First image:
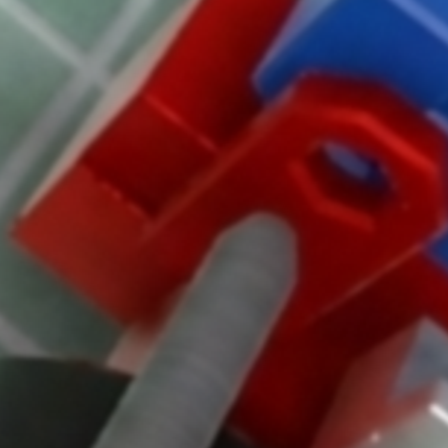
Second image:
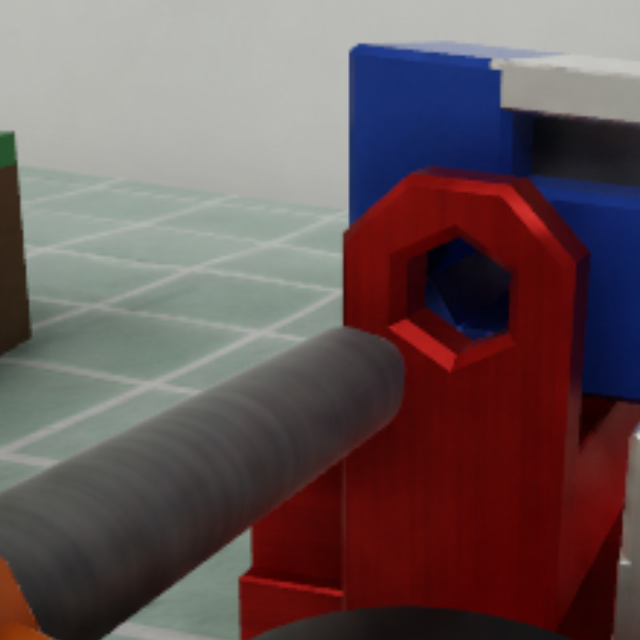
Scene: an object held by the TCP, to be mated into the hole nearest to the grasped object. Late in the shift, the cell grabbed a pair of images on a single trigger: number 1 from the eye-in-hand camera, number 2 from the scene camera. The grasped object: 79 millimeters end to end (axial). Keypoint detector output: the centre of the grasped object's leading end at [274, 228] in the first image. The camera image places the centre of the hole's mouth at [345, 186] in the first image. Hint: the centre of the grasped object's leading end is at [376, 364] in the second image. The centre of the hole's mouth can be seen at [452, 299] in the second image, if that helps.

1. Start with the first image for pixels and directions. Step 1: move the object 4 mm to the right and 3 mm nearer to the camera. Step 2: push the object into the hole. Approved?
Yes. It's already straight, so go ahead.
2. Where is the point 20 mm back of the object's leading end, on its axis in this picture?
[178, 400]
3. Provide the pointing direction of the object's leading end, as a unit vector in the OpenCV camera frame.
[0.47, -0.55, 0.69]
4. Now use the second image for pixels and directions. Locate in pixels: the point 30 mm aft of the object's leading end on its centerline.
[55, 563]
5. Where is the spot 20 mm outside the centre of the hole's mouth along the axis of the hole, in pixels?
[317, 385]
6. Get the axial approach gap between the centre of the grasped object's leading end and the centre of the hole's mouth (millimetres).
6 mm
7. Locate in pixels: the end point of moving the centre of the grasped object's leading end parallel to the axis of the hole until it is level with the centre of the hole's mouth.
[413, 339]
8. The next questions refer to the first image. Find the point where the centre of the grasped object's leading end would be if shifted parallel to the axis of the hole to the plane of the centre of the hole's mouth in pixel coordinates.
[300, 181]
